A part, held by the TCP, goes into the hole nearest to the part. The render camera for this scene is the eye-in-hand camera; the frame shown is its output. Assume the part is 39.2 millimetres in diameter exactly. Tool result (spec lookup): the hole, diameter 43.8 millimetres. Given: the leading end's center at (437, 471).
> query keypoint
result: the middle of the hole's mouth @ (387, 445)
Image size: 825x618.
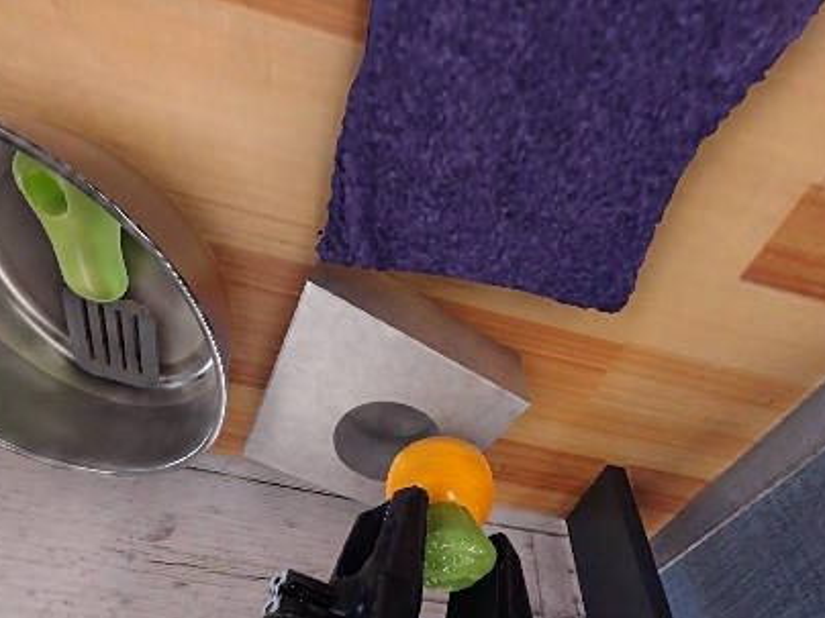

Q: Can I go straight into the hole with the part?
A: No. Tilt the part's tail end 4° left and 5° to the far side, pivoting on its leading end. Shift the part 20.4 mm left and 3.0 mm to the near side. Then slide it straight in.
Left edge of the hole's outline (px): (332, 440)
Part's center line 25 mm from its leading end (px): (442, 518)
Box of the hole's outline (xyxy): [333, 401, 443, 482]
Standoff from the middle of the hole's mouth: 9.5 mm
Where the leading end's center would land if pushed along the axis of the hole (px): (437, 454)
